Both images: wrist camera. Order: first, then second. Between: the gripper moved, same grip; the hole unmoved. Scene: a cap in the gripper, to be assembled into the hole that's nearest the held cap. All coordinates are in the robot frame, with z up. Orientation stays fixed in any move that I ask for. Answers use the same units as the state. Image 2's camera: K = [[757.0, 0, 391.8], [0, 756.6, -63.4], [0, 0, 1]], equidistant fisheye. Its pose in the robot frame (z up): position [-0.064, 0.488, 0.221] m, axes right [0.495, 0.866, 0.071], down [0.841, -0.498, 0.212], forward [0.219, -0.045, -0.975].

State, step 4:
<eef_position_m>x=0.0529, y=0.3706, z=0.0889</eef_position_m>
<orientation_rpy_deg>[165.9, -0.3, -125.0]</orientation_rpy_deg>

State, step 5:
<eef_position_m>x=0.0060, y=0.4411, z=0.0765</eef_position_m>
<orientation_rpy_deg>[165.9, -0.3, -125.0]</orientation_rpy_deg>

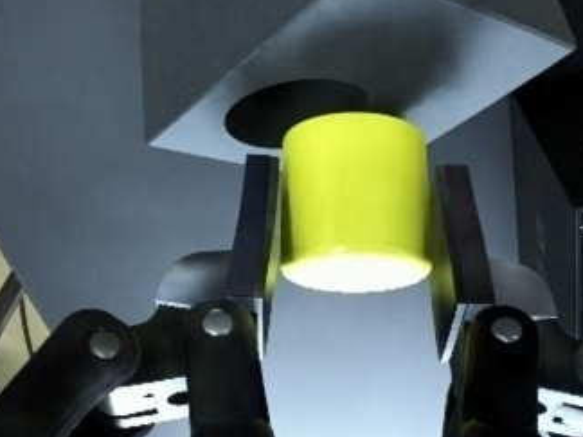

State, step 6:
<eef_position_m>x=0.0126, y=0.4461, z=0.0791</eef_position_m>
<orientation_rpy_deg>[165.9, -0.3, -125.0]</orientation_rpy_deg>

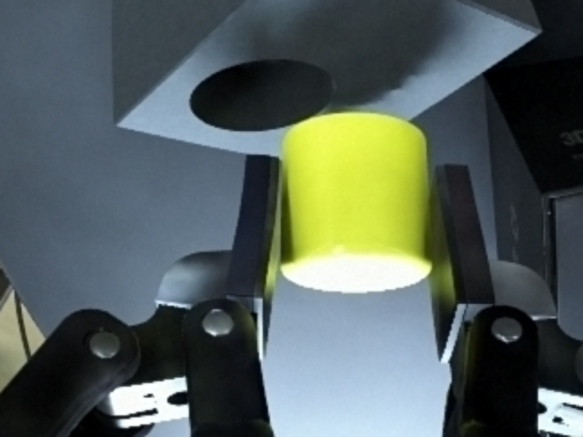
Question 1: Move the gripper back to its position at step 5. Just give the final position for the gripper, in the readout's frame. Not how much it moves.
x=0.0060, y=0.4411, z=0.0765

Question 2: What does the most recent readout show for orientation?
[165.9, -0.3, -125.0]
